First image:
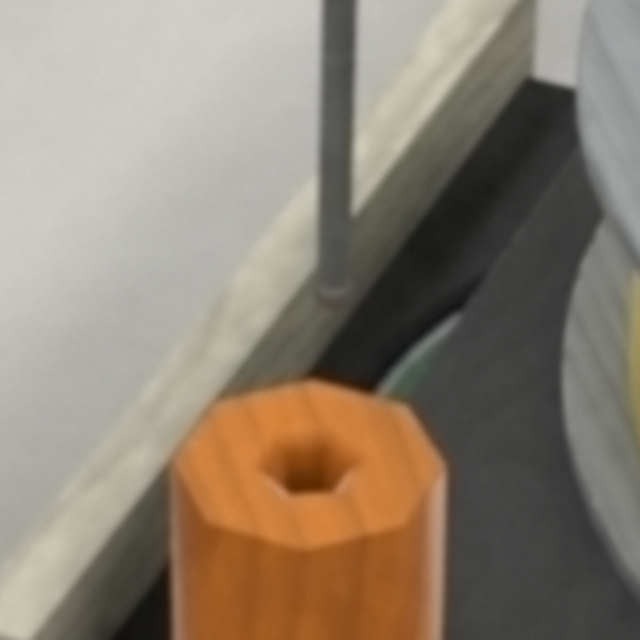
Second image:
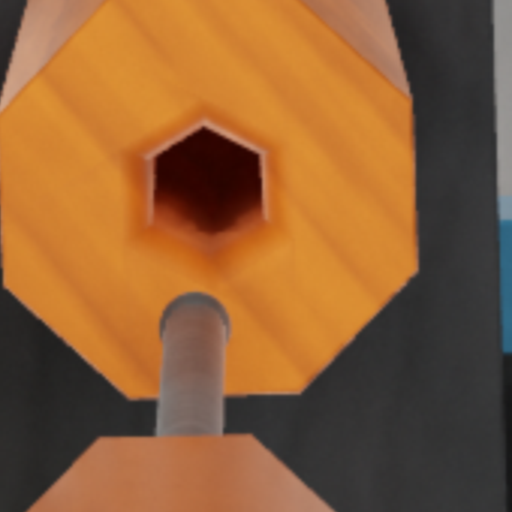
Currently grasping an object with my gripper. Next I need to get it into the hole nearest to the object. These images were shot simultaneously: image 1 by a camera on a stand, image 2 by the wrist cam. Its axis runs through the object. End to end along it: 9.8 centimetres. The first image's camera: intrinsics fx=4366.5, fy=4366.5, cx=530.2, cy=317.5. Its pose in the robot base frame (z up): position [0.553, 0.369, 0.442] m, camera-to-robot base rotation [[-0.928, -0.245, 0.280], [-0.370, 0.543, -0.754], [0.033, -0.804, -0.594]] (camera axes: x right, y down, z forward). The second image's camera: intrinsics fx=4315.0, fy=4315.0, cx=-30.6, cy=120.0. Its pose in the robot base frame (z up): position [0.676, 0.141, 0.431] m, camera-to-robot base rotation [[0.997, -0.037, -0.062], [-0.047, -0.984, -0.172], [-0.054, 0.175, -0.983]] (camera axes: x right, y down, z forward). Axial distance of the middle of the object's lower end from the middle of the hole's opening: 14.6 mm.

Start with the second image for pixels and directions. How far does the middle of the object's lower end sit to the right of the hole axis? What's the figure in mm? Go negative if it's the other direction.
-0.5
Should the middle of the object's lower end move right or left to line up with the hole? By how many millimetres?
0.5 mm right
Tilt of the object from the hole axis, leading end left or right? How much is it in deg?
1° right
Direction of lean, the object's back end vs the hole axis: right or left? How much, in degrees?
1° left
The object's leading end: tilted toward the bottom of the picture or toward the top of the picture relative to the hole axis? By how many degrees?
1° up
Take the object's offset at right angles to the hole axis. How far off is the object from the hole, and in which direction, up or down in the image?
3.5 mm down
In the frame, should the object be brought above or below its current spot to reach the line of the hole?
Above
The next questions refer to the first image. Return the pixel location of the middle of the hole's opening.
[308, 461]
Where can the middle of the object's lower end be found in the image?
[332, 306]
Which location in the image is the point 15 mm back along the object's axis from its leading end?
[336, 160]
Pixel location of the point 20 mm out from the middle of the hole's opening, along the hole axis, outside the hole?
[308, 275]
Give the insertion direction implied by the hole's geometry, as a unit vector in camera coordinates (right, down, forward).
[-0.03, 0.80, 0.59]
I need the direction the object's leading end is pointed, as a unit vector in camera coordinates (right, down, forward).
[-0.05, 0.81, 0.59]
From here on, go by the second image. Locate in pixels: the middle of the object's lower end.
[195, 319]
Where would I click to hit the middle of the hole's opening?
[206, 194]
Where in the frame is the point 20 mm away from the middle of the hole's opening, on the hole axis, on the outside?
[206, 273]
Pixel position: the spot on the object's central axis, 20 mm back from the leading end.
[190, 421]
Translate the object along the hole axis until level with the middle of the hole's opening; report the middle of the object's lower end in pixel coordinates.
[196, 259]
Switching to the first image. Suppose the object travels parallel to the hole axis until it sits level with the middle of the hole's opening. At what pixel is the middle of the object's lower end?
[331, 441]
